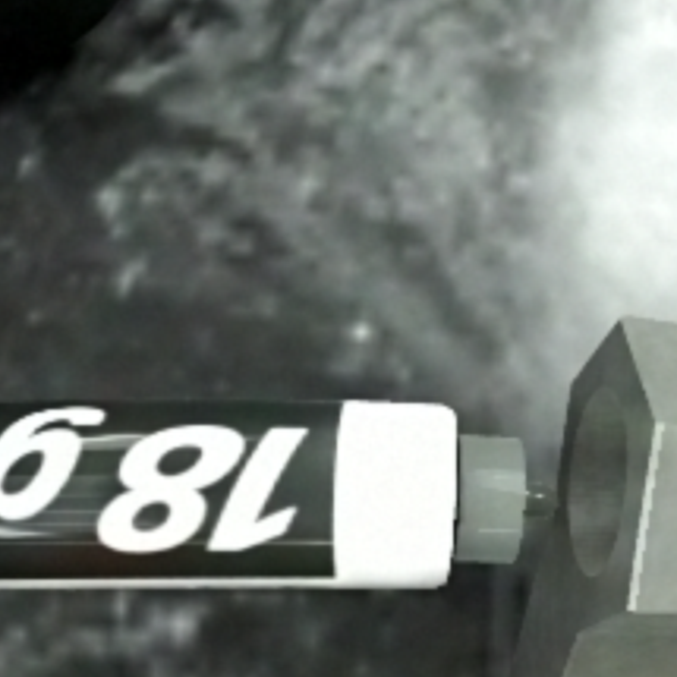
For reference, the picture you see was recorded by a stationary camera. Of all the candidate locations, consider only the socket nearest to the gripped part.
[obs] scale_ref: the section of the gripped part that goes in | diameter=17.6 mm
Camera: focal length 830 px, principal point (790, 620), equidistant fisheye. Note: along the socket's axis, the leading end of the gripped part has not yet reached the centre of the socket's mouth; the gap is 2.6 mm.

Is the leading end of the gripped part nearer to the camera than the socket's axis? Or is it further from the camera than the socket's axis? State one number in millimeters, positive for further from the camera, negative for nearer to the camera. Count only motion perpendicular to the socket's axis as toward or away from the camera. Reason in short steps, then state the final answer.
Leading end at (558, 501), socket at (594, 481)
Gap along the axis ≈ 2.6 mm
Pushed straight in, it lands at (582, 502)
Its miss has a component of 10.4 px further from the camera
Scale that way ≈ 2.92 px/mm
Offset = 10.4 / 2.92 = 3.6 mm
Answer: 3.6
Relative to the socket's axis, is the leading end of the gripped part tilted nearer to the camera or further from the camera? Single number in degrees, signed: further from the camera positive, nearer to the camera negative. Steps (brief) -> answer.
If it were straight, the gripped part would be seen about 75° from end-on
It's seen about 78° from end-on
Its back end leans 78 - 75 = 3° further from the camera, so its leading end points nearer to the camera
Answer: -3
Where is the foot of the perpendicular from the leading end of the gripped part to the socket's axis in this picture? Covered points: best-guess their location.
(569, 479)
